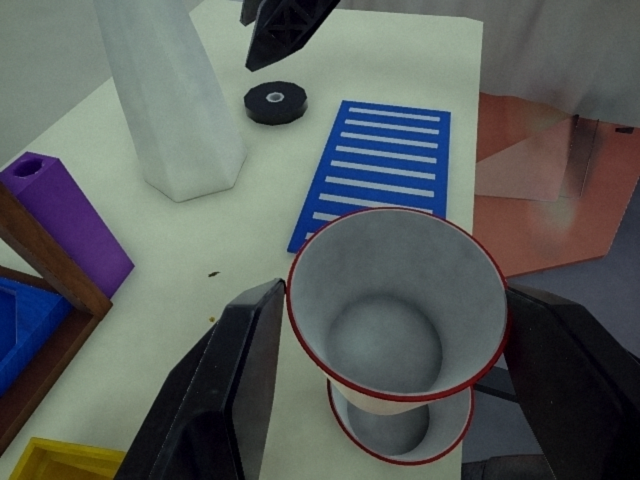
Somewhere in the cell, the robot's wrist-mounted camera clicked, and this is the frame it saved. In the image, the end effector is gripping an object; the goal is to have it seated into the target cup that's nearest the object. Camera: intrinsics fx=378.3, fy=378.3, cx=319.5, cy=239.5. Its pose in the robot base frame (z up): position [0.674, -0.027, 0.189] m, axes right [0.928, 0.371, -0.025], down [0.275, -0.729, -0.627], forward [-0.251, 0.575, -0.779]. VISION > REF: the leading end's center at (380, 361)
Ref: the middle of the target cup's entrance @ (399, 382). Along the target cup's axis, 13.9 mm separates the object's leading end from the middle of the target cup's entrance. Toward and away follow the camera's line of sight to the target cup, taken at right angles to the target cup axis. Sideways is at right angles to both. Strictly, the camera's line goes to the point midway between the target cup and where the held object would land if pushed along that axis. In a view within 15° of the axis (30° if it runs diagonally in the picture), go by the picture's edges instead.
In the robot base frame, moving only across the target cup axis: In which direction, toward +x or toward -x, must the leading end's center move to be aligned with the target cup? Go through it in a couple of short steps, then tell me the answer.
Move to the right ≈ 8.3 mm, along [1.00, -0.05, 0.00]
Move away from the viewer ≈ 0.8 mm, along [0.05, 1.00, 0.00]
x: 8.3 × 1.0 + 0.8 × 0.05 = 8.3 mm
Final answer: +x
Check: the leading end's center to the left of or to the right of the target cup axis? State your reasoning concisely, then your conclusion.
Leading end at (380, 361), target cup at (399, 382)
Gap along the axis ≈ 13.9 mm
Pushed straight in, it lands at (377, 375)
Its miss has a component of 23.2 px to the left
Scale that way ≈ 2.79 px/mm
Offset = 23.2 / 2.79 = 8.3 mm
Final answer: left
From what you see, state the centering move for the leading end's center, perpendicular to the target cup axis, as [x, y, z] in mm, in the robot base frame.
[8.4, 0.5, 0.0]
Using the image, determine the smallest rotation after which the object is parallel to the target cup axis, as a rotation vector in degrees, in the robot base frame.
[-1, 1, 0]
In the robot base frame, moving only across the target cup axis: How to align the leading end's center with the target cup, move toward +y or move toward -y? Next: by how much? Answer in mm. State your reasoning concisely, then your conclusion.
Move to the right ≈ 8.3 mm, along [1.00, -0.05, 0.00]
Move away from the viewer ≈ 0.8 mm, along [0.05, 1.00, 0.00]
y: 8.3 × -0.05 + 0.8 × 1.0 = 0.4 mm
Final answer: +y, 0.4 mm
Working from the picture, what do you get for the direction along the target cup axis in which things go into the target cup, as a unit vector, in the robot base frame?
[0.00, 0.00, -1.00]
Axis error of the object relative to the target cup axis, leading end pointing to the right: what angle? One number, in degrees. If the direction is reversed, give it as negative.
1
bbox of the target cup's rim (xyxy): [331, 320, 468, 459]
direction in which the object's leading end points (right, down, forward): [0.06, 0.62, 0.78]
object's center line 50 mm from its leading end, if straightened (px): (401, 284)
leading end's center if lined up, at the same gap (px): (404, 368)
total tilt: 2°
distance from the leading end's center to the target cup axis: 8.4 mm
